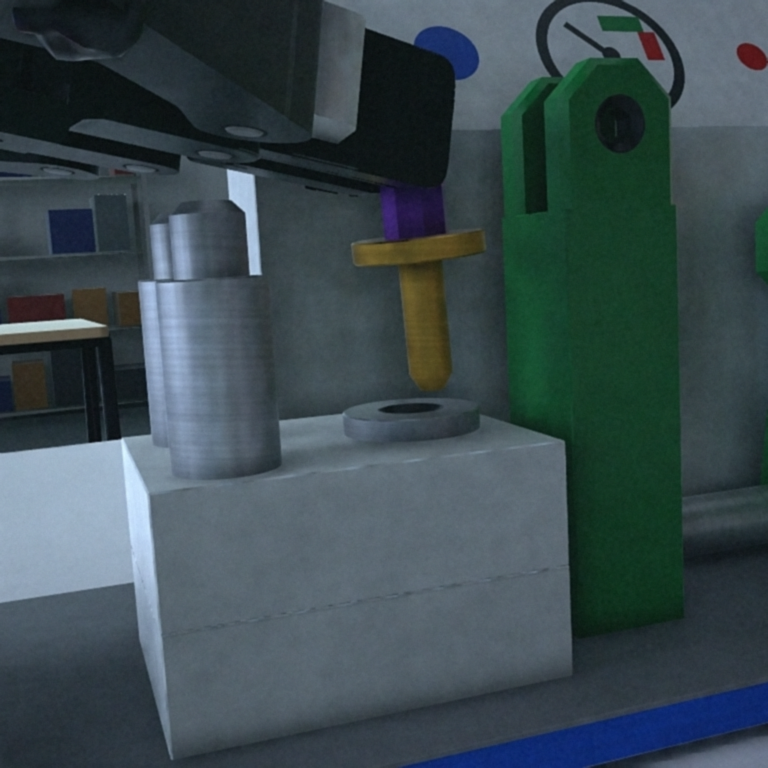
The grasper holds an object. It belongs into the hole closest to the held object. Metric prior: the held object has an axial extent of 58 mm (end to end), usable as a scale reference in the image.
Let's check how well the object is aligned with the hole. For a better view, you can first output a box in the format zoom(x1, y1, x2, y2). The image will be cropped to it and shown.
zoom(290, 230, 550, 490)
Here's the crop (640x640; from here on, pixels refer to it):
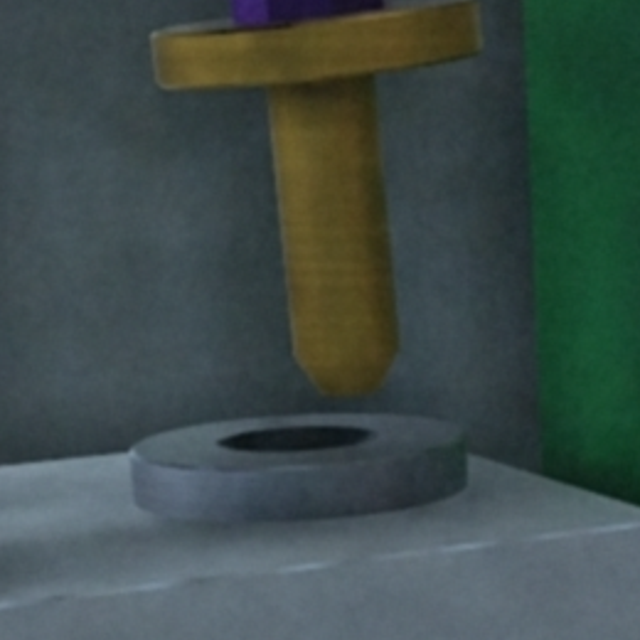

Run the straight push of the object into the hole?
No. Tilt the object's back end 3° to the right and 3° away from the viewer, pivoting on its leading end. Move the object 4.3 mm to the left and 5.0 mm away from the viewer. Then push it straight in.

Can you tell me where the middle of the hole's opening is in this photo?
[297, 438]

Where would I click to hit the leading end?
[351, 389]

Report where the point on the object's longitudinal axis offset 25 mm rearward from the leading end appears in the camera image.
[318, 55]

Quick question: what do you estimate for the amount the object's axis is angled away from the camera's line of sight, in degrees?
79°

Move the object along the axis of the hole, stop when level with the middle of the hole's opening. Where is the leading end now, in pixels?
[354, 446]

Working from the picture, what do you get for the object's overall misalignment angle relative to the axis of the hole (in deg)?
4°
